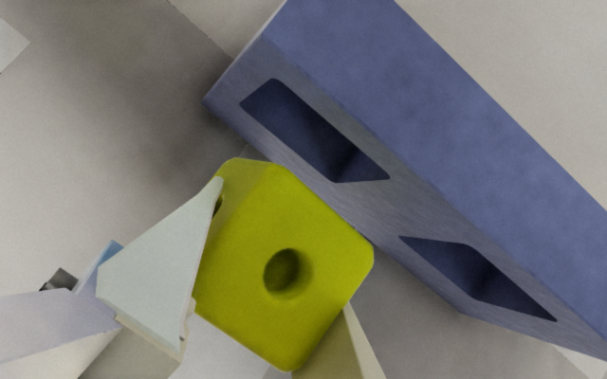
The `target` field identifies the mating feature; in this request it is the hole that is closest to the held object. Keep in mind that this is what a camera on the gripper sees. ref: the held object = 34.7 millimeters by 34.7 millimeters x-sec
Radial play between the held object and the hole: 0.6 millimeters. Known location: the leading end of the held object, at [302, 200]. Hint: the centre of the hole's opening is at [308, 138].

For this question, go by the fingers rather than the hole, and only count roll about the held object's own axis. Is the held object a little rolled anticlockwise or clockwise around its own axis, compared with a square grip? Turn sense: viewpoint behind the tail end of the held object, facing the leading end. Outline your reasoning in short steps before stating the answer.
Across its leading end, its midline runs from [252, 155] to [347, 239]
Square in the fingers, that would run from [249, 155] to [352, 241]
So it's rolled about 8° clockwise
So: Clockwise
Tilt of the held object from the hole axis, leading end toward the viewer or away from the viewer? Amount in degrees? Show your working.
If it were straight, the held object would be seen about 78° from end-on
It's seen about 80° from end-on
Its tail end leans 80 - 78 = 2° away from the viewer, so its leading end points toward the viewer
So: 2° toward
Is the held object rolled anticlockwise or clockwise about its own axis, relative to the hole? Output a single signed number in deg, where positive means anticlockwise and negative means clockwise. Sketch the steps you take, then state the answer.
Across its leading end, its midline runs from [252, 155] to [347, 239]
Matched to the hole, that would run from [249, 155] to [352, 241]
So it's rolled about 9° clockwise
So: -9
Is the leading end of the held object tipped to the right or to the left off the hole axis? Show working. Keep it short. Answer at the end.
Leading end at [302, 200]
30 mm back along its center line: [227, 300]
If it were straight, that would be at [230, 302]
The difference has a component of 3.5 px to the left
At about 4.27 px/mm, that's 3.5 / 4.27 = 0.8 mm
Its tail end leans asin(0.8 / 30) = 2° that way, so its leading end points to the right
So: Right
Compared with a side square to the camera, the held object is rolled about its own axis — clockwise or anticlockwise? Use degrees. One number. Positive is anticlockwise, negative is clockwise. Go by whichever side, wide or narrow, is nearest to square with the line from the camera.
-24
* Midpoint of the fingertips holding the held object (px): [256, 248]
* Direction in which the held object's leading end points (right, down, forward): [0.59, -0.78, 0.19]
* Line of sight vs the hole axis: 72°
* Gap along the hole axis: 13.9 mm
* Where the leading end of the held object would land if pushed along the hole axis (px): [333, 155]
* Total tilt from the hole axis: 2°
